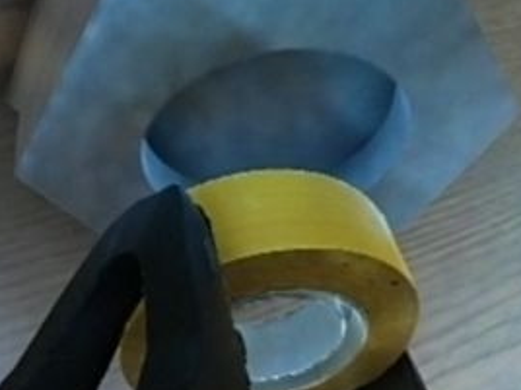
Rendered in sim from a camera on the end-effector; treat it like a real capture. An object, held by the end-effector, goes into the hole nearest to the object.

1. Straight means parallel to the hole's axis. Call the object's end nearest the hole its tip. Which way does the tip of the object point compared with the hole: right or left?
Left

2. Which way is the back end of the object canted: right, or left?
It's canted right.

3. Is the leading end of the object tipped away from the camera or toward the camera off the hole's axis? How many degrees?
9 deg away

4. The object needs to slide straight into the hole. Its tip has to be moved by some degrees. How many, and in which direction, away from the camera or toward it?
9 degrees, toward the camera.

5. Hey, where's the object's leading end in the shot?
(254, 272)

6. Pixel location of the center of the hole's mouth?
(278, 149)

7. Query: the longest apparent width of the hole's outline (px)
272

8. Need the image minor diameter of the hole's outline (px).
171

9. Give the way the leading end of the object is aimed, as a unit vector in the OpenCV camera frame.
[-0.16, -0.49, 0.86]

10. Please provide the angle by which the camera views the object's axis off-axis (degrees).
51

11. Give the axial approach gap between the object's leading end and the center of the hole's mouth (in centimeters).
3.0

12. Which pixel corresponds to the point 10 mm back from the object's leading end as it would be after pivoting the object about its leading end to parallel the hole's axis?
(261, 316)

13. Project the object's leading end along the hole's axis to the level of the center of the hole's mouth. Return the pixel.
(234, 155)

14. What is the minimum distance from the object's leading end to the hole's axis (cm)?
1.0
